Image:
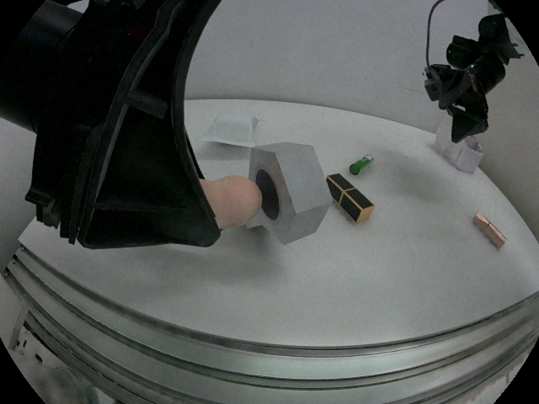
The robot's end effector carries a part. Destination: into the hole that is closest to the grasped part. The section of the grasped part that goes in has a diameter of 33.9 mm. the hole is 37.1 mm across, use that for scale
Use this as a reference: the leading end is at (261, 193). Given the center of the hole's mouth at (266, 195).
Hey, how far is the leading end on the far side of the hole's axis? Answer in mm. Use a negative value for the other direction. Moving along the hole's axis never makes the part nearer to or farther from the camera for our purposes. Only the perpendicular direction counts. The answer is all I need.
-0.6

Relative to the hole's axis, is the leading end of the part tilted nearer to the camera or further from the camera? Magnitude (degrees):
0°
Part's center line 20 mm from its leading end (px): (233, 201)
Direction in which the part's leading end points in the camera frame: [0.90, -0.25, 0.37]
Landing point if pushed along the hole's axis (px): (266, 192)
